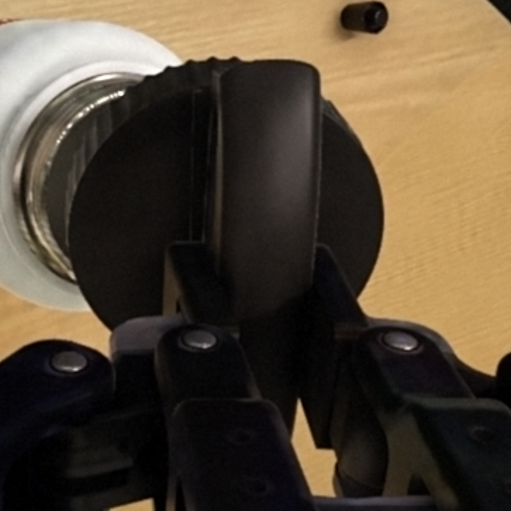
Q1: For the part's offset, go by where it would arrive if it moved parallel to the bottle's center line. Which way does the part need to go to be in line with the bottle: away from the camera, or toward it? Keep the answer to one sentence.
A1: It needs to go away from the camera.
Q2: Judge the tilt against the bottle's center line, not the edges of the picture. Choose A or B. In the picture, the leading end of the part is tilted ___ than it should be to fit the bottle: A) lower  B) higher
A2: B
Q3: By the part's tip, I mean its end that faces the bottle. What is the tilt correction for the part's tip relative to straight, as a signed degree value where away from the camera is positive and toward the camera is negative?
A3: -15°
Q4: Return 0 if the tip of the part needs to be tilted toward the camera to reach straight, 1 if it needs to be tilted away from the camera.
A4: 0
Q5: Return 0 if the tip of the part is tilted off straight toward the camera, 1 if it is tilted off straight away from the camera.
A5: 1
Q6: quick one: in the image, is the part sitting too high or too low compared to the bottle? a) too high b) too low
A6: a
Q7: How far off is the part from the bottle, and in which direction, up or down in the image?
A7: 5.2 mm up
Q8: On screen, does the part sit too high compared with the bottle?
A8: Yes
